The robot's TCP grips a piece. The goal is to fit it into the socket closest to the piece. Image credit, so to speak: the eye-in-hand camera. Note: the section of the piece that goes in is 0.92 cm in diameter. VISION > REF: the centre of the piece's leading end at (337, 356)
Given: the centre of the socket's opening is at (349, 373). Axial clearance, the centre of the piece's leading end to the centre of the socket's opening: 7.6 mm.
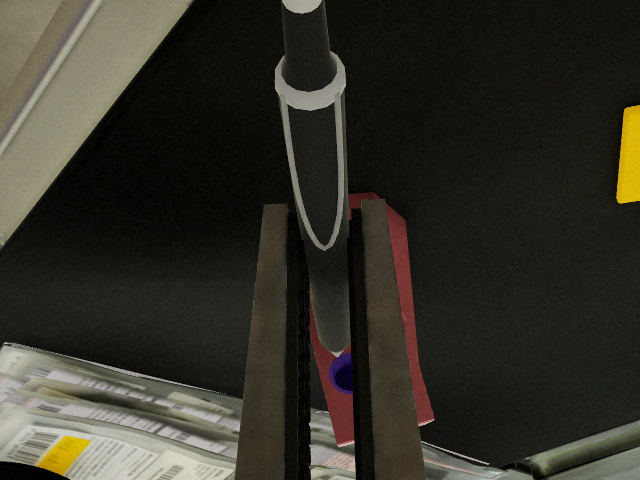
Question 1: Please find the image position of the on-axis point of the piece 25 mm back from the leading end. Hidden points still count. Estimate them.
(334, 328)

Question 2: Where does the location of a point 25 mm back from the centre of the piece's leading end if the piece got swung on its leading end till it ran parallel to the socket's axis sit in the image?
(335, 343)

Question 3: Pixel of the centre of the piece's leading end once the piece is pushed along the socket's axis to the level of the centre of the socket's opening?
(337, 359)

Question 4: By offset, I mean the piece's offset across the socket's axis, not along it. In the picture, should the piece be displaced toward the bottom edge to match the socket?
Yes

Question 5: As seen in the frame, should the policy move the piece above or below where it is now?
Below

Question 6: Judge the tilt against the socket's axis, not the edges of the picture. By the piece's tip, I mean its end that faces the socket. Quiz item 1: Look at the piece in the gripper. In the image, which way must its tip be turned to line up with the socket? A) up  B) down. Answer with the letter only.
A

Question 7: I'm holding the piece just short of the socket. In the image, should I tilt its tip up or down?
Up

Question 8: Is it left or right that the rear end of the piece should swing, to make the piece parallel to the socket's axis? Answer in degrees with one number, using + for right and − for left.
0

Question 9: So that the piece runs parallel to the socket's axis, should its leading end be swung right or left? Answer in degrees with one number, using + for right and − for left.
0
